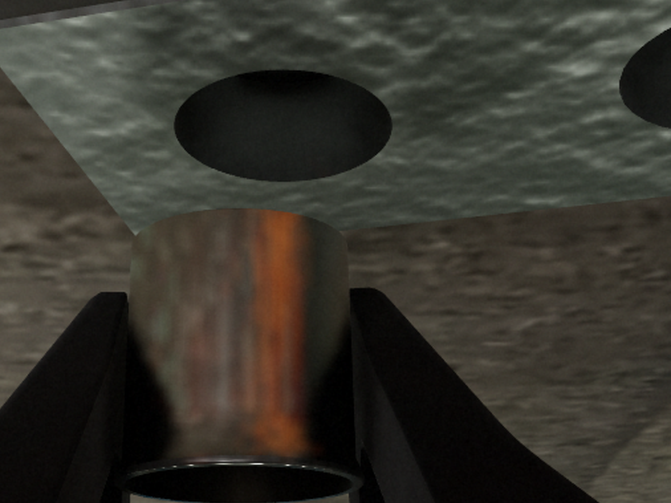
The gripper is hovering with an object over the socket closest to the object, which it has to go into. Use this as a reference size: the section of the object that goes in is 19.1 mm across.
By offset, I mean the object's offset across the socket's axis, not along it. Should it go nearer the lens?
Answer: No
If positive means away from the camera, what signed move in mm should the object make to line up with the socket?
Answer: +2.8 mm
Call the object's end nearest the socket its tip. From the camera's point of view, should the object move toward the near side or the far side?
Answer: Toward the far side.
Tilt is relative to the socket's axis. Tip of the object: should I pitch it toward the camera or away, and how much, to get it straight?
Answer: Away, 6°
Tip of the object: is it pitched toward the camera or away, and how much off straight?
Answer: Toward, 6°
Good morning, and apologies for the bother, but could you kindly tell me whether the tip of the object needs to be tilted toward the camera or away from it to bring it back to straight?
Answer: Away
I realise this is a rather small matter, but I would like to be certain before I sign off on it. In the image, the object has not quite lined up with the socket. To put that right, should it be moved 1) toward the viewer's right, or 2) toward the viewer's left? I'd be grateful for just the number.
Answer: 1
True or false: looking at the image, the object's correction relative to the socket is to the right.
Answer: True
